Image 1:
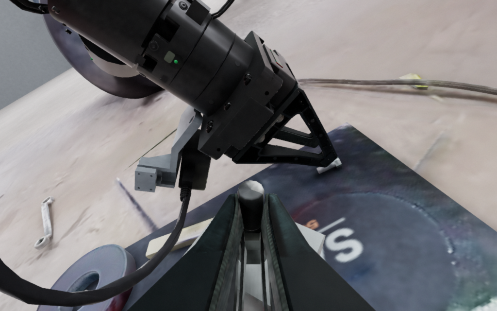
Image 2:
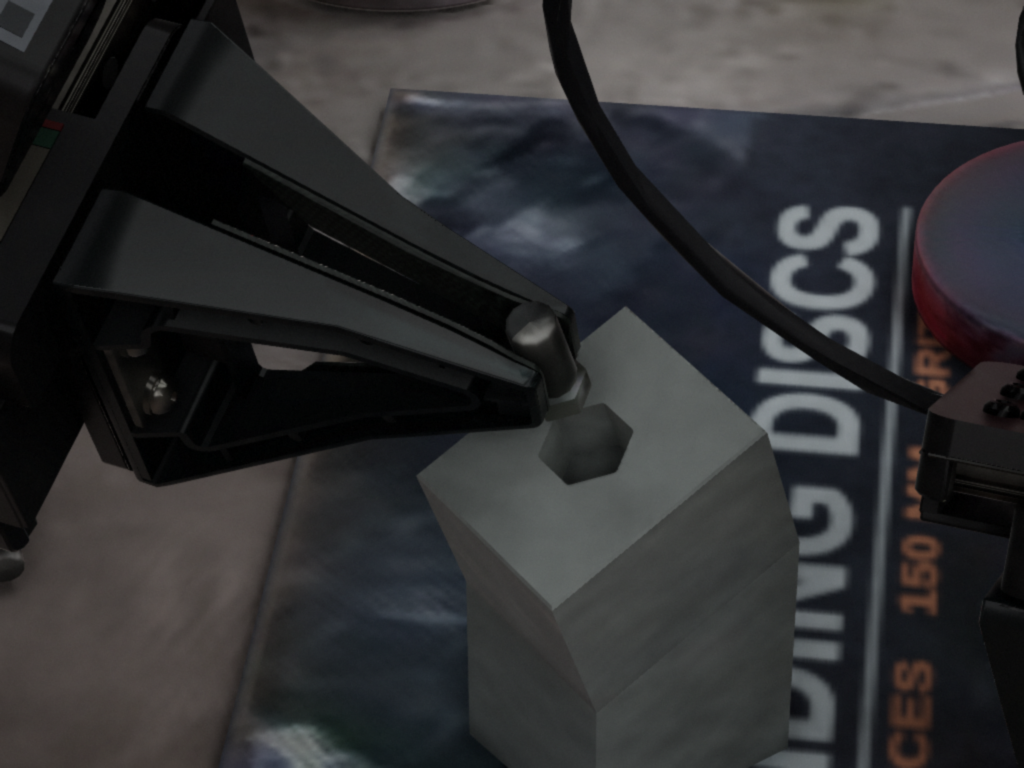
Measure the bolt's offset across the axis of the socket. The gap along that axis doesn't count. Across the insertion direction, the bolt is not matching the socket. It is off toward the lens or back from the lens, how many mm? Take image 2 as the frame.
Back from the lens, 1.0 mm.
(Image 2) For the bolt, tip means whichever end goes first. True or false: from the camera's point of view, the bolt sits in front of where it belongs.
False
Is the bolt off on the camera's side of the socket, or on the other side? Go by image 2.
the other side
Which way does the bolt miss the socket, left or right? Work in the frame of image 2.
left
